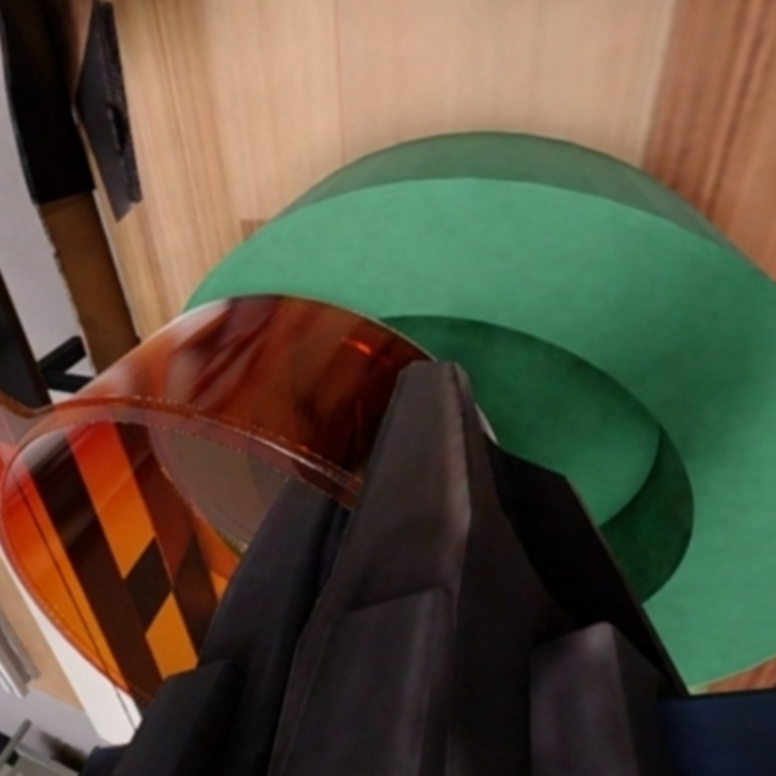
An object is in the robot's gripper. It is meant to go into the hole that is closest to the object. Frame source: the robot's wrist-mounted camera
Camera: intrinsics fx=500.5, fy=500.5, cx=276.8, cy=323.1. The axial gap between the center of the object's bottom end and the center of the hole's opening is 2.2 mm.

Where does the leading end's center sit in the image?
(301, 458)

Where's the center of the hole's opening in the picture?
(433, 498)

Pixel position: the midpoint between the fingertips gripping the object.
(436, 439)

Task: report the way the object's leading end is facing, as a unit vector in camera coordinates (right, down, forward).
[0.36, -0.47, 0.81]

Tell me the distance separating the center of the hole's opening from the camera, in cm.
11.0 cm

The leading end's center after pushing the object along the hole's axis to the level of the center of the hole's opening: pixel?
(305, 451)

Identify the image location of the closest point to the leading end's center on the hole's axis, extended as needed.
(432, 507)

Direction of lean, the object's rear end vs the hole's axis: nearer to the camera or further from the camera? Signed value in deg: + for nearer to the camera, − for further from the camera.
0

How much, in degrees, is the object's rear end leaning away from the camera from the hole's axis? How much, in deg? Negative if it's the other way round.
0
